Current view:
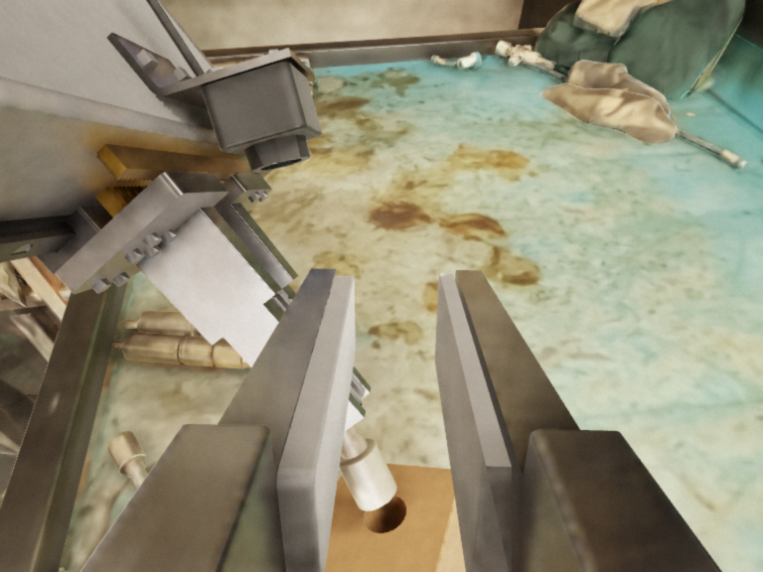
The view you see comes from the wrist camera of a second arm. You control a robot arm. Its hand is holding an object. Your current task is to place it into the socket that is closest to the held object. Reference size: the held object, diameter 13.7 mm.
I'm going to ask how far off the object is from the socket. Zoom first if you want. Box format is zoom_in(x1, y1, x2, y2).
zoom_in(320, 410, 470, 560)
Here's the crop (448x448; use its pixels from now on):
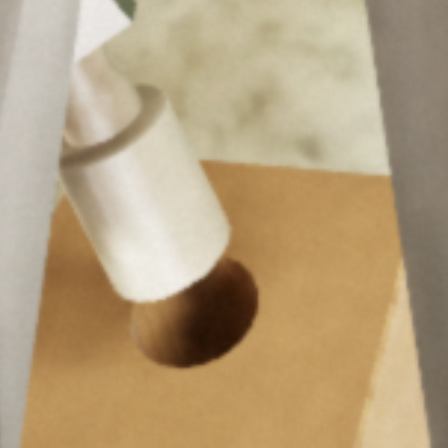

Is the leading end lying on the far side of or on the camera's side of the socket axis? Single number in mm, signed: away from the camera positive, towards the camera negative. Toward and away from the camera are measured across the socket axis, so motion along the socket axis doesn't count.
-0.5

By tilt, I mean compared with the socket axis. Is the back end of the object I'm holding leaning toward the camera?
No.
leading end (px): (173, 256)
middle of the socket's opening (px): (194, 308)
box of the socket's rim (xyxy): [130, 253, 258, 368]
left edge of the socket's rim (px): (131, 335)
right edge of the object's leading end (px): (230, 224)
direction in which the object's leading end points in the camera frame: [0.41, 0.90, 0.16]
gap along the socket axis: 8.6 mm
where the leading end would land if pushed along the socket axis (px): (192, 312)
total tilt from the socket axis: 16°
